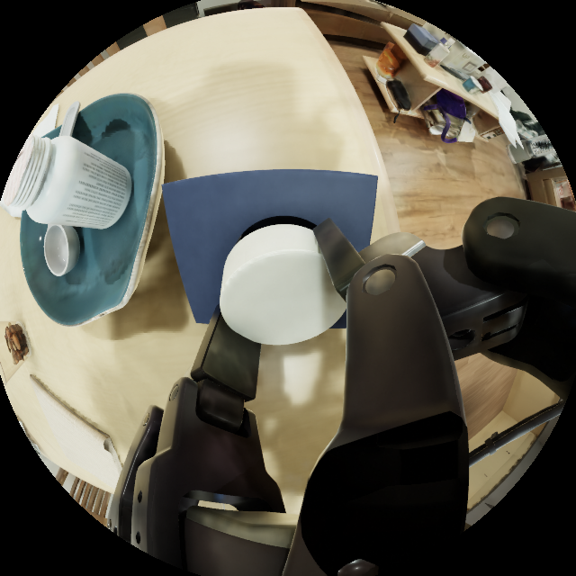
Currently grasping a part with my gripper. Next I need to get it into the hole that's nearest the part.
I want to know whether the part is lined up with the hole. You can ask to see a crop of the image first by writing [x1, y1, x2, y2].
[220, 170, 400, 350]
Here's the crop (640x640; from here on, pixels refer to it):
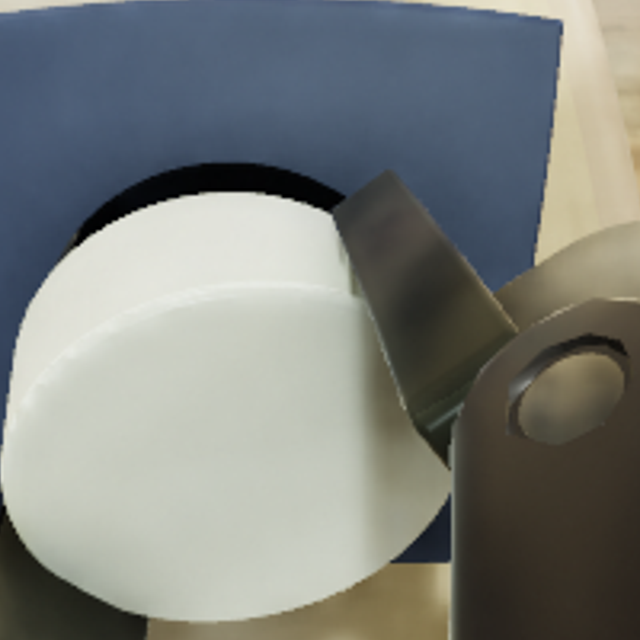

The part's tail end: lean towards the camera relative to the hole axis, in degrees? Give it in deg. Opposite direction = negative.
-7

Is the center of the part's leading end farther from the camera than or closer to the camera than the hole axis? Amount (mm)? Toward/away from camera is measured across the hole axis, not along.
0 mm

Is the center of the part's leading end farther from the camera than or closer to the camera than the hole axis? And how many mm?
0 mm

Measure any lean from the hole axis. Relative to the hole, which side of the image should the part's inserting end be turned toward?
Right

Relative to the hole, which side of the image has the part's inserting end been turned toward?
Left

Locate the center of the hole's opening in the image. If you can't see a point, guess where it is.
[231, 355]

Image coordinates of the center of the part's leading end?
[219, 379]

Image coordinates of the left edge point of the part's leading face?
[14, 379]

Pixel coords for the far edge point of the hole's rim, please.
[211, 505]

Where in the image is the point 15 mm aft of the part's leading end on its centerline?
[239, 479]

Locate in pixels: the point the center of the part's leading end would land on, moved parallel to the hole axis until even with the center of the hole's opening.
[223, 353]
